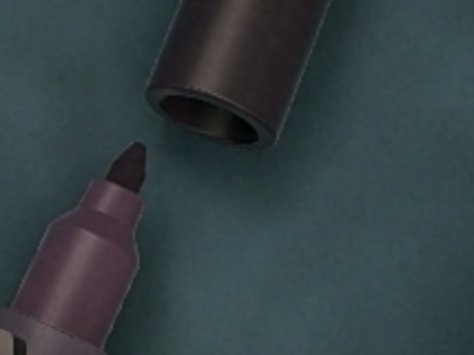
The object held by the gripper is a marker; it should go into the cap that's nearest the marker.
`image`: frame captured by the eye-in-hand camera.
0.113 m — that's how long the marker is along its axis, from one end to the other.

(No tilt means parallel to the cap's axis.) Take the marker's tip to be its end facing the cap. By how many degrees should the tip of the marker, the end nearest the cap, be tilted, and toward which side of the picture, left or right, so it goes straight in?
3° to the left

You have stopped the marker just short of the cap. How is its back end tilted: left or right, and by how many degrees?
Left, 3°

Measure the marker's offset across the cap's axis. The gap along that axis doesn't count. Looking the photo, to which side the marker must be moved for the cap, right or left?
Right

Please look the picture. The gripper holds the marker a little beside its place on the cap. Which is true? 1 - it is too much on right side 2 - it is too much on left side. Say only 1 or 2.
2

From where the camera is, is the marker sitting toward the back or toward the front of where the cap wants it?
front
